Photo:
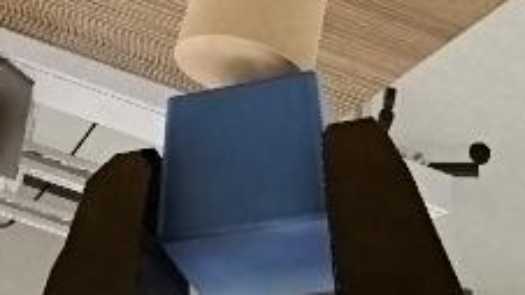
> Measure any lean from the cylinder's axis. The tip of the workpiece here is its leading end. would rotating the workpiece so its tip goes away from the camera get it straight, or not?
no
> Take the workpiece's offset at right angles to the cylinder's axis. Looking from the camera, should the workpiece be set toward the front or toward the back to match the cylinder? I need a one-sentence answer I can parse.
It should be set toward the front.
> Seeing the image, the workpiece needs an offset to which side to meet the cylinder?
The left
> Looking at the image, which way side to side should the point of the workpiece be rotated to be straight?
Right
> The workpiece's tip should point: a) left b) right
b
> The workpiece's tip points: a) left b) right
a
